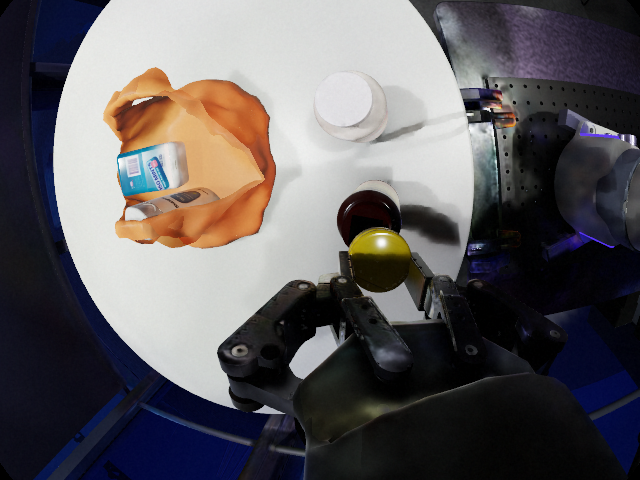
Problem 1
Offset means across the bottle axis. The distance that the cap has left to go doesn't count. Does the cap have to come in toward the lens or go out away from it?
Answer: in
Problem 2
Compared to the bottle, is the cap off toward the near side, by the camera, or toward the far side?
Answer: Toward the far side, 12 mm.
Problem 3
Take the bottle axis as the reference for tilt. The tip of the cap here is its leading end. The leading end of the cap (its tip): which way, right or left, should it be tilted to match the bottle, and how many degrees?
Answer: Right, 9°
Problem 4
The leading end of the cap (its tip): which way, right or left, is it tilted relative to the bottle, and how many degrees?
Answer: Left, 9°
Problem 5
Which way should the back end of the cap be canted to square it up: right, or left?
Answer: It should be canted left.
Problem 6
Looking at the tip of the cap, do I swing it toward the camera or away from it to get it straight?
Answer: Toward
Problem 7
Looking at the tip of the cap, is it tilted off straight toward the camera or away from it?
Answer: Away
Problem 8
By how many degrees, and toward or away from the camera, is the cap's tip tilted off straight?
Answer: 11 degrees, away from the camera.
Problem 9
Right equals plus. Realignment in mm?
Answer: -12 mm
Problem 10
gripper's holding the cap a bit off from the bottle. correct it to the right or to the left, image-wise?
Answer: to the left
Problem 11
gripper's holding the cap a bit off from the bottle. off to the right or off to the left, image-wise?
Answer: to the right
